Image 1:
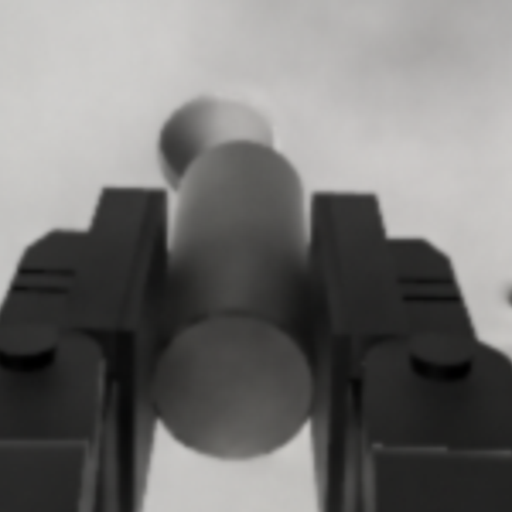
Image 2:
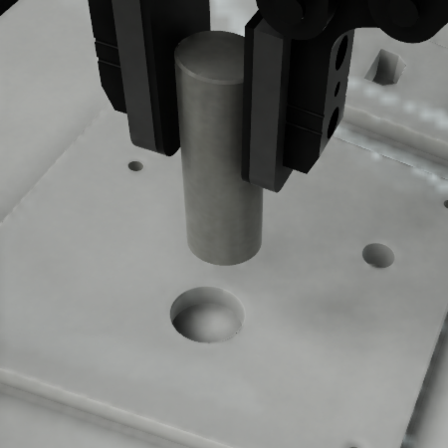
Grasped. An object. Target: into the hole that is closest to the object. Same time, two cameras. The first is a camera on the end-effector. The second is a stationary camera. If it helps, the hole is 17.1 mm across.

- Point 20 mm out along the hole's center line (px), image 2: [210, 261]
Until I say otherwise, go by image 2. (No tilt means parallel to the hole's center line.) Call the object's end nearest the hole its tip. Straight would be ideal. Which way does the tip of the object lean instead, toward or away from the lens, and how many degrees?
Toward the lens, 2°
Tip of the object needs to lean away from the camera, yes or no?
Yes
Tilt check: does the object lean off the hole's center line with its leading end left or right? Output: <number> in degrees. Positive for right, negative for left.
3
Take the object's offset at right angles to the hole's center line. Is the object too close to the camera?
No.
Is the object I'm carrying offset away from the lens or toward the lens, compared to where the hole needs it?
It's offset away from the lens.
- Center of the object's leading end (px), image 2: [224, 240]
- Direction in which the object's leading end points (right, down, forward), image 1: [0.01, -0.29, 0.96]
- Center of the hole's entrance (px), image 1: [218, 151]
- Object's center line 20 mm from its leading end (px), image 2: [223, 174]
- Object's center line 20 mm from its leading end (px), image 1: [238, 262]
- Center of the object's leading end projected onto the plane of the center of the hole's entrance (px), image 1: [232, 132]
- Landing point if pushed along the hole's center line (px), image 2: [220, 308]
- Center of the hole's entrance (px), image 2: [208, 313]
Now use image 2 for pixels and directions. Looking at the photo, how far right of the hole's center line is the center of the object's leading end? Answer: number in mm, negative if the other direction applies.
2.9
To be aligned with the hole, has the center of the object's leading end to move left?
Yes
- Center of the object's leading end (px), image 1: [241, 199]
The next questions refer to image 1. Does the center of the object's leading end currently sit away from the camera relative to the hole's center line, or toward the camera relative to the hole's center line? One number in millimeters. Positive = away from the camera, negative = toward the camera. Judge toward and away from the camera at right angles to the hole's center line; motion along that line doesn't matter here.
-2.6
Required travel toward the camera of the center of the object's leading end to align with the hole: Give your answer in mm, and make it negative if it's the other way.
-2.6
